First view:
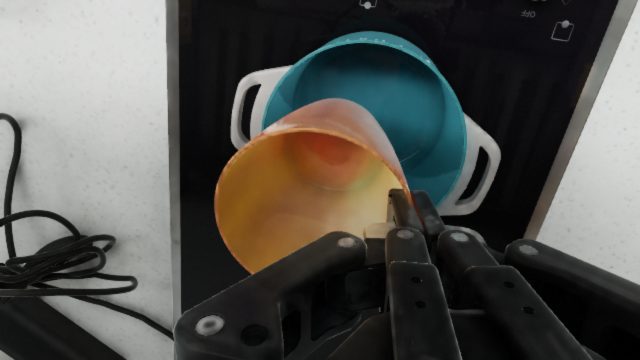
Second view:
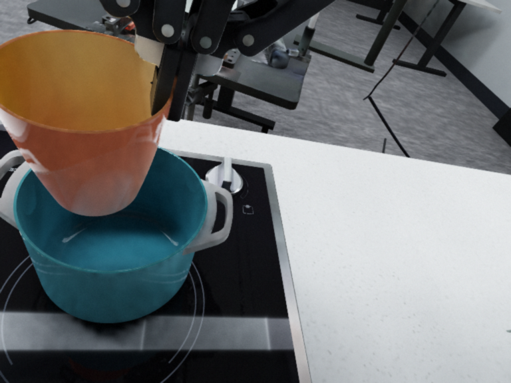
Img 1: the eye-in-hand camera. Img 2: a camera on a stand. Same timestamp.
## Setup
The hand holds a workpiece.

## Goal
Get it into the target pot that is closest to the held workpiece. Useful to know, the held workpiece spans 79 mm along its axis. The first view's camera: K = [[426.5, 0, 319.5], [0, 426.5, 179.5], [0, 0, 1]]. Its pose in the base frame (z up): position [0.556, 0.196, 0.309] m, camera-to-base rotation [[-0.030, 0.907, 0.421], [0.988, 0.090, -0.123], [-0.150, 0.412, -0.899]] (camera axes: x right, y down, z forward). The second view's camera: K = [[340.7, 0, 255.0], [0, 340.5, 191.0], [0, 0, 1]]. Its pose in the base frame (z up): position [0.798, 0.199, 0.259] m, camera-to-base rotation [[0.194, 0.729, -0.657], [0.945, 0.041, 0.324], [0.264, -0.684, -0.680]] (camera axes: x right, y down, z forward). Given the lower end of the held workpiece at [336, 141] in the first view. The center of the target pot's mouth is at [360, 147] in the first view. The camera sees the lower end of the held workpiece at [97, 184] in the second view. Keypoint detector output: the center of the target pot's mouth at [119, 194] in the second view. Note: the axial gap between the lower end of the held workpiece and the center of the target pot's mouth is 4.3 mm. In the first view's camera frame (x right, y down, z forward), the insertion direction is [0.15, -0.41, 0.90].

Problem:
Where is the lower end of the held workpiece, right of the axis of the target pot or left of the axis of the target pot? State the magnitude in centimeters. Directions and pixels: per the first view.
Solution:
1.3 cm left

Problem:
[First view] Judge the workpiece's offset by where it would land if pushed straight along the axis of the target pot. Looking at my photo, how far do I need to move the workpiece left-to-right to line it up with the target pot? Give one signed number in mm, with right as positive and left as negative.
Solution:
+13 mm

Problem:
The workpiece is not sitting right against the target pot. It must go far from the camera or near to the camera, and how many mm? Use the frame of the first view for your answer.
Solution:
Far from the camera, by 1 mm.

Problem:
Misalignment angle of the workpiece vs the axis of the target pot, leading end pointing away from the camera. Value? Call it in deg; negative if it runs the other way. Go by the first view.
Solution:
-4.4

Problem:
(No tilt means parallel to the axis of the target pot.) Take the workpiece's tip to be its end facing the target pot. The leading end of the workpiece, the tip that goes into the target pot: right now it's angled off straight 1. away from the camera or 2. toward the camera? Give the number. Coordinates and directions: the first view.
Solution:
2

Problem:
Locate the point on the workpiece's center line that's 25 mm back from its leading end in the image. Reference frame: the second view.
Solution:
[94, 156]

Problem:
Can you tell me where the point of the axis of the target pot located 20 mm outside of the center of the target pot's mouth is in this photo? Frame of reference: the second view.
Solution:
[119, 171]

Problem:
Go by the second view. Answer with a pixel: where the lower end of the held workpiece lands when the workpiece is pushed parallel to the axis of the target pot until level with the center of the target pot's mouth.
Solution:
[98, 189]

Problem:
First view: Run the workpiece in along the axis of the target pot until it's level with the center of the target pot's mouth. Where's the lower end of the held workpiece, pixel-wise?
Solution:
[337, 139]
